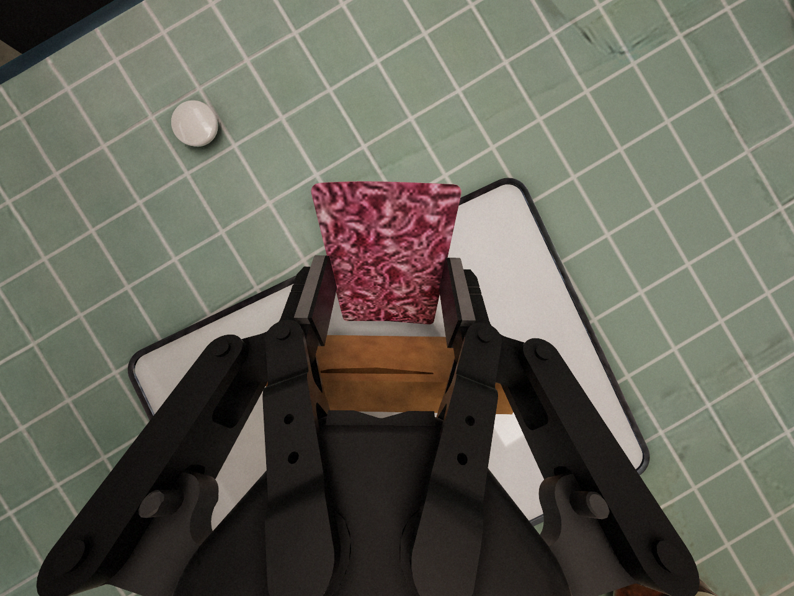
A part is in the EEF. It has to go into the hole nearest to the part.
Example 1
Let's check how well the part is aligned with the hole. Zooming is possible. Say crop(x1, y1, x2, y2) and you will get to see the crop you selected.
crop(180, 160, 510, 490)
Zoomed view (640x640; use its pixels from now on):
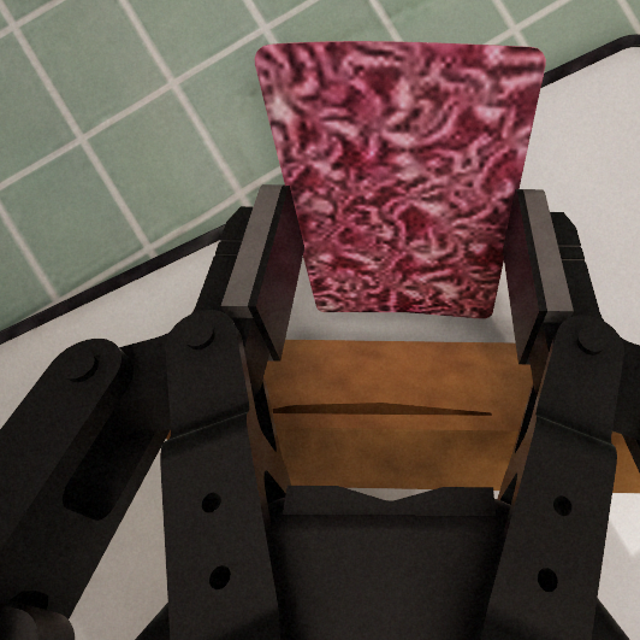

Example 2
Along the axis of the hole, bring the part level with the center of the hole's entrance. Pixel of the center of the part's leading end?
[405, 329]

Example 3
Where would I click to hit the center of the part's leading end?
[404, 314]

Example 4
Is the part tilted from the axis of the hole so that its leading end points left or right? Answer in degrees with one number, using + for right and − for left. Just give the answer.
0

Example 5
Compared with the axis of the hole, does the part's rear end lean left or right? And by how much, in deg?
0 degrees

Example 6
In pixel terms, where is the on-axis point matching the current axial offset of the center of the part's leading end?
[380, 391]

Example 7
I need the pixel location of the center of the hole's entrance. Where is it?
[381, 408]

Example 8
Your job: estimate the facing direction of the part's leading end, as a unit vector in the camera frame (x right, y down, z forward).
[-0.02, 0.67, 0.74]

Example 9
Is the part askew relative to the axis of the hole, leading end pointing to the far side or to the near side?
Far side

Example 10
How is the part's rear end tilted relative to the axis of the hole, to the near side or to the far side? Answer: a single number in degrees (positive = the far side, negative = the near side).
-18

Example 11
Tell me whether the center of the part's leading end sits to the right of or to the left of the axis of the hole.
Right

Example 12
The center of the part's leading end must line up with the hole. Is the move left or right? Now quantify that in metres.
Left, 0.0076 m

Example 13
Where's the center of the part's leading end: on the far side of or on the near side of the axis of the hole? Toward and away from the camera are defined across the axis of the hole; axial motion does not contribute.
Far side

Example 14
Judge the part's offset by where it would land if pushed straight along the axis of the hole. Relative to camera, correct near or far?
Near

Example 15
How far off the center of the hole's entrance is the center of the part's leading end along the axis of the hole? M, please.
0.0059 m
